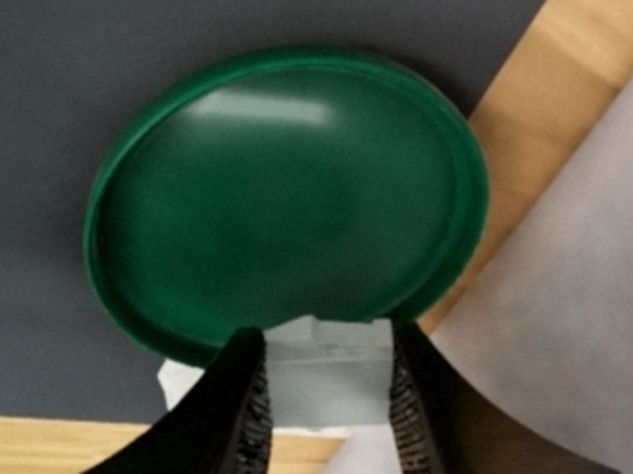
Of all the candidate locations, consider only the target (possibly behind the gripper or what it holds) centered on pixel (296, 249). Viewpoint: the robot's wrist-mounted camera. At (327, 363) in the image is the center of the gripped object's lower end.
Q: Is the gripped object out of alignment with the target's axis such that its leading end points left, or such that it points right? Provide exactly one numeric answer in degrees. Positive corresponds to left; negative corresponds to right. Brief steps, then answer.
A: Leading end at (327, 363)
10 mm back along its center line: (328, 399)
If it were straight, that would be at (338, 401)
The difference has a component of 9.3 px left
At about 4.84 px/mm, that's 9.3 / 4.84 = 1.9 mm
Its rear end leans asin(1.9 / 10) = 11° that way, so its leading end points right
Final answer: -11

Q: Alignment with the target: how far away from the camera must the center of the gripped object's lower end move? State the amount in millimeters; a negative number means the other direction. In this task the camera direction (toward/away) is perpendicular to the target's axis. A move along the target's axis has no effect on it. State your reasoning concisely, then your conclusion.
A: Leading end at (327, 363), target at (296, 249)
Gap along the axis ≈ 16.8 mm
Pushed straight in, it lands at (310, 306)
Its miss has a component of 58.6 px away from the camera
Scale that way ≈ 3.07 px/mm
Offset = 58.6 / 3.07 = 19.1 mm
Final answer: -19.1

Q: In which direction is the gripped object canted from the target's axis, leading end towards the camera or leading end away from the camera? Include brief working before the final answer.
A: If it were straight, the gripped object would be seen about 55° from end-on
It's seen about 48° from end-on
Its rear end leans 55 - 48 = 7° towards the camera, so its leading end points away from the camera
Final answer: Away
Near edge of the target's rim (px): (244, 77)
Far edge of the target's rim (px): (330, 359)
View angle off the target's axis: 44°
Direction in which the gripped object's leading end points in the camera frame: [-0.01, -0.76, 0.64]
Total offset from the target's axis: 19.1 mm
